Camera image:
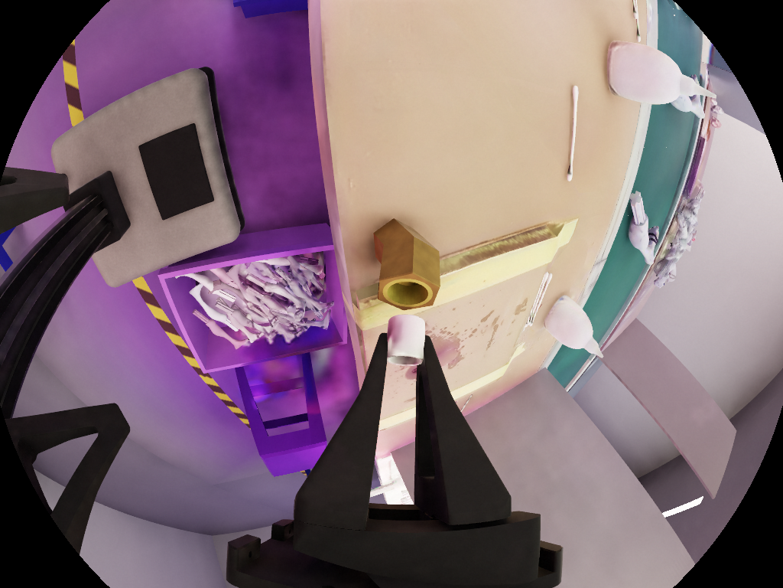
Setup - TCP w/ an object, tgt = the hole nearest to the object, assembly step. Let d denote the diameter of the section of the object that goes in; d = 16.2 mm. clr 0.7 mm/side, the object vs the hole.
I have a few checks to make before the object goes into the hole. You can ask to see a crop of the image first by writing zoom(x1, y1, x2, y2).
zoom(340, 230, 470, 360)
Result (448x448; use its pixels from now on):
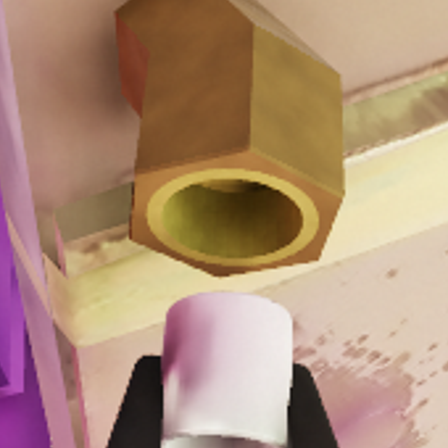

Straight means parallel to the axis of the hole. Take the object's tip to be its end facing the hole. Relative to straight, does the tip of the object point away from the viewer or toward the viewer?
toward

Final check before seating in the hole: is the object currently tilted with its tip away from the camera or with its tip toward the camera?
It is tilted with its tip 4° toward the camera.

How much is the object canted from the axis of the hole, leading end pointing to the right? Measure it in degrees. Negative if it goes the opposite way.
0

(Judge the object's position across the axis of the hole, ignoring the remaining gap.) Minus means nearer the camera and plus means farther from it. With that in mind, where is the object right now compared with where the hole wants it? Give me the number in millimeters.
+9 mm

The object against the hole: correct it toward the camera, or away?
toward the camera
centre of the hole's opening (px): (232, 220)
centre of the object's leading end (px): (228, 317)
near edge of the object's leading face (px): (230, 290)
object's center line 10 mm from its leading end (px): (224, 391)
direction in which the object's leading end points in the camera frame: [0.07, -0.87, 0.49]
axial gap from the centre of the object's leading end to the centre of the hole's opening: 9 mm
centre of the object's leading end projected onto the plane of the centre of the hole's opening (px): (232, 257)
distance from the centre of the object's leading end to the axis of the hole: 9 mm
